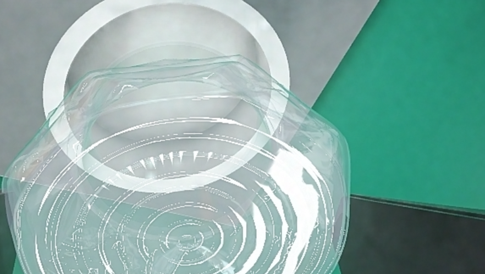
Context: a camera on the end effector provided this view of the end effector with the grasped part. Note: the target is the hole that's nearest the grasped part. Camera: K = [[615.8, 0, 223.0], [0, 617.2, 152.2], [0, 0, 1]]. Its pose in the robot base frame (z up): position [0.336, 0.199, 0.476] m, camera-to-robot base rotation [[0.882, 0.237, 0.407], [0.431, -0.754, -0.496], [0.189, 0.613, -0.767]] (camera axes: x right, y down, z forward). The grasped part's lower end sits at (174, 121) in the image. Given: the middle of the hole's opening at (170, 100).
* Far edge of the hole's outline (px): (187, 176)
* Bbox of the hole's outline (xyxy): [63, 3, 271, 179]
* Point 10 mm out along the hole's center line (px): (176, 124)
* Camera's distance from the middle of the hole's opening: 14.6 cm
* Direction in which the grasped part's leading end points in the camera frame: [-0.12, -0.56, 0.82]
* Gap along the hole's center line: 3.2 mm
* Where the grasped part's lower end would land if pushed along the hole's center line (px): (173, 114)

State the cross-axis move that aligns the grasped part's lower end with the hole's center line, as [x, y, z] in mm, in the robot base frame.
[-2.1, 3.6, 0.0]

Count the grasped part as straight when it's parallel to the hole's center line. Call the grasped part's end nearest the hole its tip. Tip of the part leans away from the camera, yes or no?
Yes

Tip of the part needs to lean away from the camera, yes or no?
No

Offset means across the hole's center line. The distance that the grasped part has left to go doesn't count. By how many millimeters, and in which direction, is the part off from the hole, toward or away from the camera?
4.1 mm away from the camera

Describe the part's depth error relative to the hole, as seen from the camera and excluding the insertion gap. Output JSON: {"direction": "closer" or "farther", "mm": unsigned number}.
{"direction": "farther", "mm": 4.1}

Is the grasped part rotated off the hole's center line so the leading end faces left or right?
Right

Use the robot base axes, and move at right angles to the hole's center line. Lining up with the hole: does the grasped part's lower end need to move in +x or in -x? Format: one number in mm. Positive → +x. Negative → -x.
-2.1
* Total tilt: 6°
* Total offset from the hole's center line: 4.1 mm
